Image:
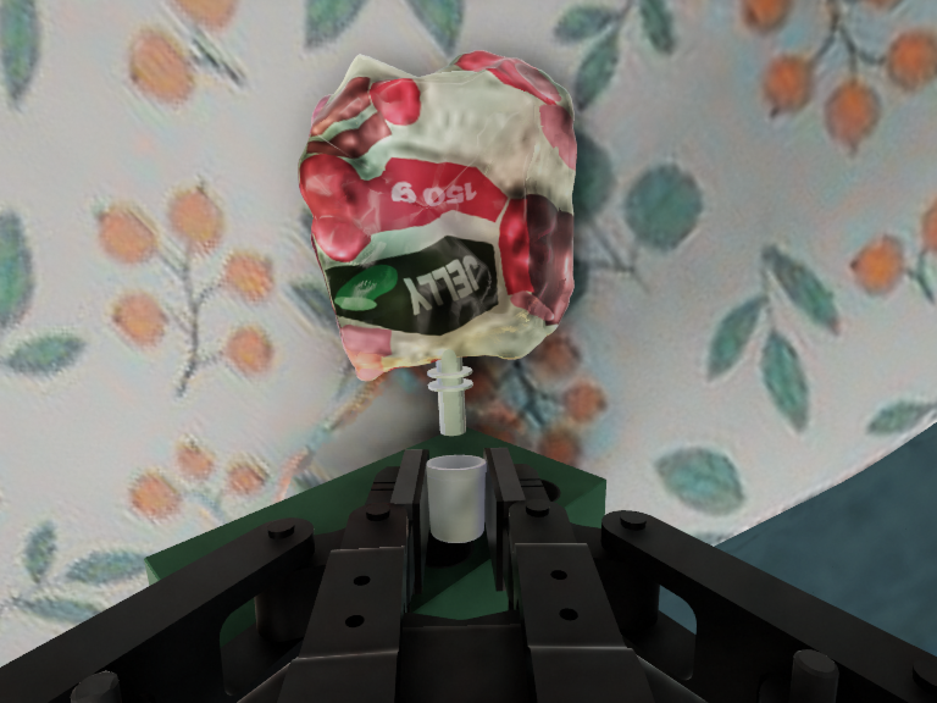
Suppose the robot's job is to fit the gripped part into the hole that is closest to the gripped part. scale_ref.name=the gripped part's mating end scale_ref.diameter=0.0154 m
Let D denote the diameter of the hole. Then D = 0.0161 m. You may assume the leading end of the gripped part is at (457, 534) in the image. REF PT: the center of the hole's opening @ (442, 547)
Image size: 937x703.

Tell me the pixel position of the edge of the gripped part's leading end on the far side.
(456, 524)
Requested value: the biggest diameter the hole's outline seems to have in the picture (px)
60 px
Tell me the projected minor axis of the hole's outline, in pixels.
37 px
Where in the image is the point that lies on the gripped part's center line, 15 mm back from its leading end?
(456, 480)
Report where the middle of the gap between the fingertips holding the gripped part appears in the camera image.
(456, 490)
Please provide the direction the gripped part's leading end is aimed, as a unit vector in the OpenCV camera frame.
[0.02, 1.00, 0.04]
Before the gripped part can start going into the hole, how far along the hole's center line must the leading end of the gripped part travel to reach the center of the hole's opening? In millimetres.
3 mm
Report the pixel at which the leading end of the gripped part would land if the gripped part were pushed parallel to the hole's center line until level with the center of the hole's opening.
(457, 543)
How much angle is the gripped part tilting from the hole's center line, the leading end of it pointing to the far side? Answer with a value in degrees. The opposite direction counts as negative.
-13
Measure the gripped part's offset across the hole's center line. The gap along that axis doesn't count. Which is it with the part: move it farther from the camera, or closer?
Move it closer to the camera, 2 mm.
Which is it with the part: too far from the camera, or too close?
Too far from the camera, 2 mm.
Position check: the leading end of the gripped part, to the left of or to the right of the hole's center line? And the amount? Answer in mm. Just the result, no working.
Right, 4 mm
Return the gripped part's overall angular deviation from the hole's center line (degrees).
13°
